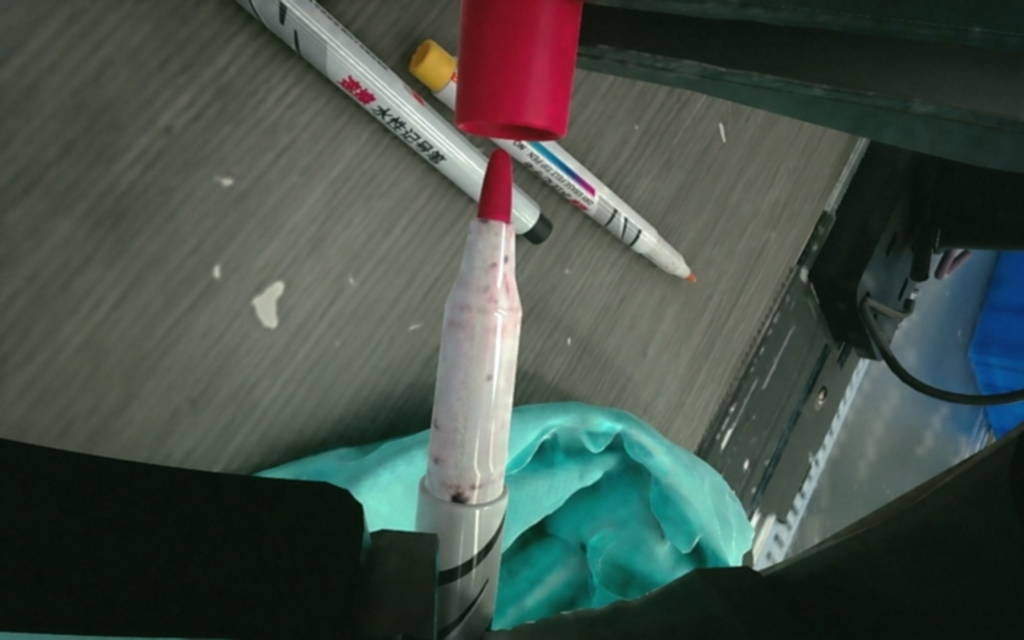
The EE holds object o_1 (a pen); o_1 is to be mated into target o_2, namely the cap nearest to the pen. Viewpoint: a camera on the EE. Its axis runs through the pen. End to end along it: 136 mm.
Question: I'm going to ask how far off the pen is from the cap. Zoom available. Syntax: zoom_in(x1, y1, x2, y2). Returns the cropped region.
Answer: zoom_in(340, 100, 680, 440)
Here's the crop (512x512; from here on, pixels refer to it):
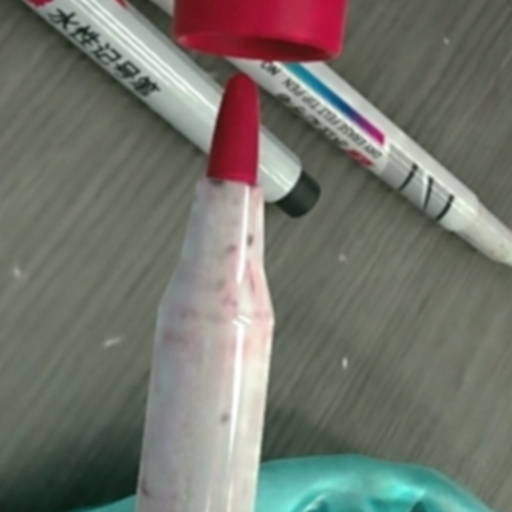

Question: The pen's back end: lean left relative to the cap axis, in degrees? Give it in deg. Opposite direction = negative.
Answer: 1

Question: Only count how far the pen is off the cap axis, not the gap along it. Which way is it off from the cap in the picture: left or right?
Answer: Left

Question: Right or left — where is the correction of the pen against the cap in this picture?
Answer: Right

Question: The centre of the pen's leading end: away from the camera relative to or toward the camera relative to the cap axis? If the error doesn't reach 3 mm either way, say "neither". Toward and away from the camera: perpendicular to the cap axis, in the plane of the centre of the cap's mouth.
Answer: neither

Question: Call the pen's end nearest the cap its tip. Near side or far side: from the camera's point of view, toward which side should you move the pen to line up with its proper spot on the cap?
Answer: Near side
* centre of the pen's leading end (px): x=243, y=73
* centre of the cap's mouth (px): x=255, y=49
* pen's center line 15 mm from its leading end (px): x=218, y=296
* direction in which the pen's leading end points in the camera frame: [0.12, -0.98, -0.17]
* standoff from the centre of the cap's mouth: 1 mm
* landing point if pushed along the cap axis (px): x=245, y=52
